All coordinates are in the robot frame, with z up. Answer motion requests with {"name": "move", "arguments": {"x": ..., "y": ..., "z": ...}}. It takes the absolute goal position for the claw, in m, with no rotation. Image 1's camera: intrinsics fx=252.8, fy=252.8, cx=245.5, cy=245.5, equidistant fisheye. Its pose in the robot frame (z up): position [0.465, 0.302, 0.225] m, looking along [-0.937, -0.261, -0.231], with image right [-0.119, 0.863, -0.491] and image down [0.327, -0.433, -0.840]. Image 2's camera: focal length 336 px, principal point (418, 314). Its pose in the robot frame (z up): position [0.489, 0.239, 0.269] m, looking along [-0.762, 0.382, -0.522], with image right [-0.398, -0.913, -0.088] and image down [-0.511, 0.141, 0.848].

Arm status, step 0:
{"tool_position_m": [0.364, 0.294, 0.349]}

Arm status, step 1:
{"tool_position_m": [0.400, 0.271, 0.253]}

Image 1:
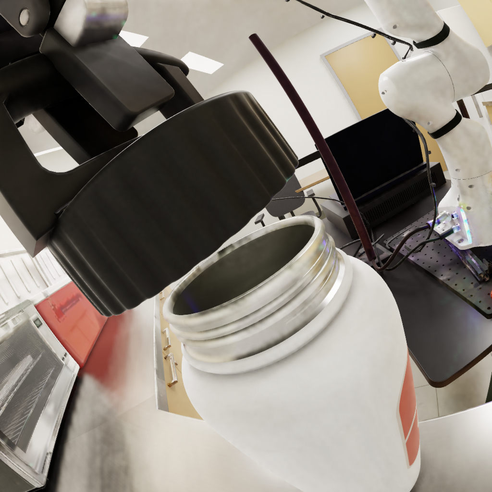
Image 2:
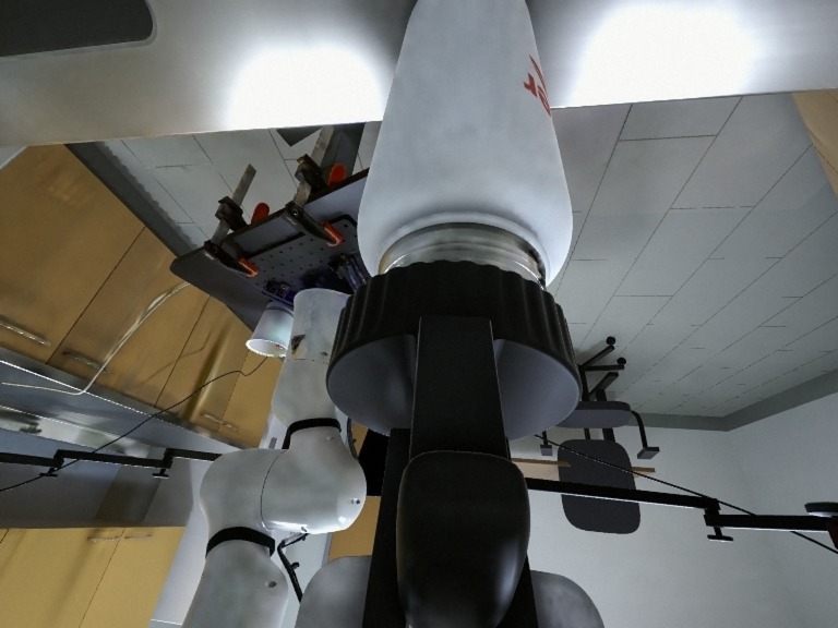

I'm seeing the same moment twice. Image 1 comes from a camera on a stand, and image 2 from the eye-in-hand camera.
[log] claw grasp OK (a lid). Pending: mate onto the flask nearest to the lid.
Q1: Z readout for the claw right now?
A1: 0.253 m
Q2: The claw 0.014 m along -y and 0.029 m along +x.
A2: {"name": "move", "arguments": {"x": 0.429, "y": 0.257, "z": 0.253}}
